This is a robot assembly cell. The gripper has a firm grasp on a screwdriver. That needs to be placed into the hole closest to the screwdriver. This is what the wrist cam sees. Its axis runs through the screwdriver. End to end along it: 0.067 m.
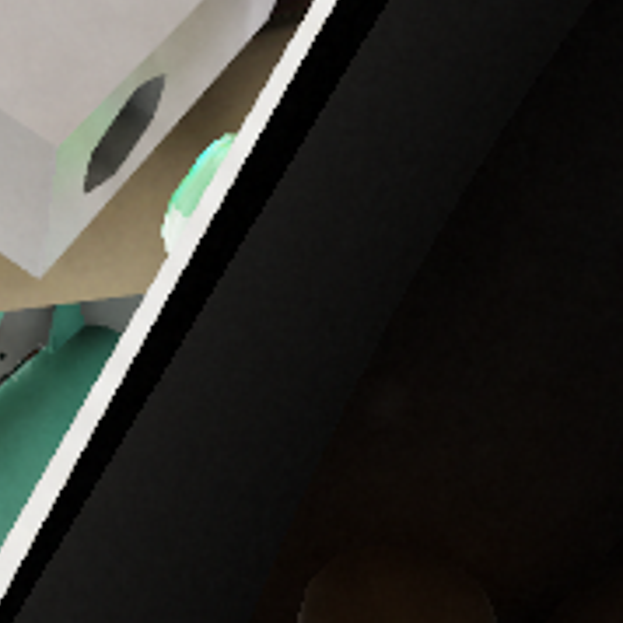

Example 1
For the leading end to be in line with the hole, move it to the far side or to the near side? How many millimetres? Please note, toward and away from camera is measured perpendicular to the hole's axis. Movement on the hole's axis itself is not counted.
Can't tell exactly from this view: probably between 6.0 mm to the near side and 5.0 mm to the far side. A closer look or another angle would help.
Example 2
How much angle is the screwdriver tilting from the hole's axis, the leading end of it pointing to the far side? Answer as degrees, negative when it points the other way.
+4.1
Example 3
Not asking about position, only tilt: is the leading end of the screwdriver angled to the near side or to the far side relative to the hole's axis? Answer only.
far side
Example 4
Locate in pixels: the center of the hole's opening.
(125, 134)
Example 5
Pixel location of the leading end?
(192, 179)
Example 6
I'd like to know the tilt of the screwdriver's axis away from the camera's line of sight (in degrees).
77.7°
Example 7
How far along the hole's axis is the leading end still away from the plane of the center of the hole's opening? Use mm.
14.2 mm
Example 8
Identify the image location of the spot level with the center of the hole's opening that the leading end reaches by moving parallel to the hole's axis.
(125, 136)
